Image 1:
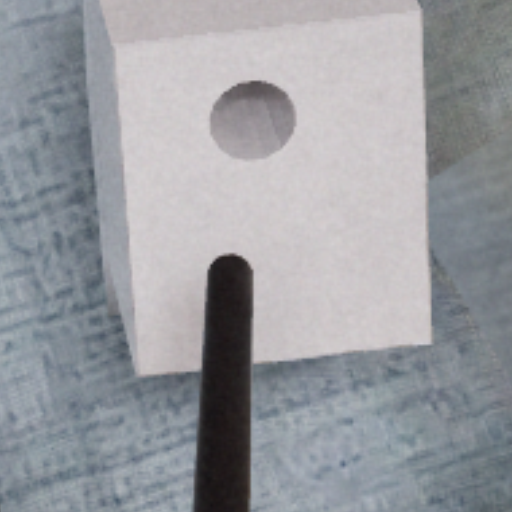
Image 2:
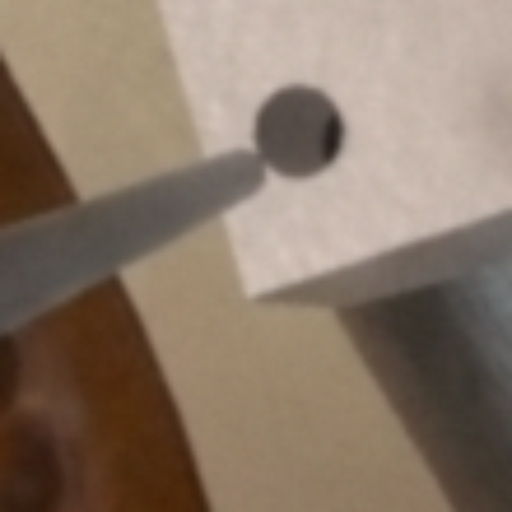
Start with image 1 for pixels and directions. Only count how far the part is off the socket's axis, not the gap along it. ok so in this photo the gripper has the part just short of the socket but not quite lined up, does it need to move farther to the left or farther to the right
farther to the right
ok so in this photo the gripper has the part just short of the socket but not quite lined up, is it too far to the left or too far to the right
too far to the left
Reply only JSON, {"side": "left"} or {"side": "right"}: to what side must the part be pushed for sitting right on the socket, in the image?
{"side": "right"}
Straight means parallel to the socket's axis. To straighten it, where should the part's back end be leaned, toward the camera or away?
It should be leaned toward the camera.
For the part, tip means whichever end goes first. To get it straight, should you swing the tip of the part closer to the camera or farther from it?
farther
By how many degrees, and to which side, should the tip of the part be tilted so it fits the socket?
11° to the left
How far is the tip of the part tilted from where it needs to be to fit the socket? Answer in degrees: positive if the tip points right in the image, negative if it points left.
+11°
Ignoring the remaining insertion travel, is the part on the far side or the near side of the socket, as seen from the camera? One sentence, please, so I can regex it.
It is on the far side.
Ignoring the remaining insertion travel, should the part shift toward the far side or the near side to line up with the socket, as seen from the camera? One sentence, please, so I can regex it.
It should shift toward the near side.
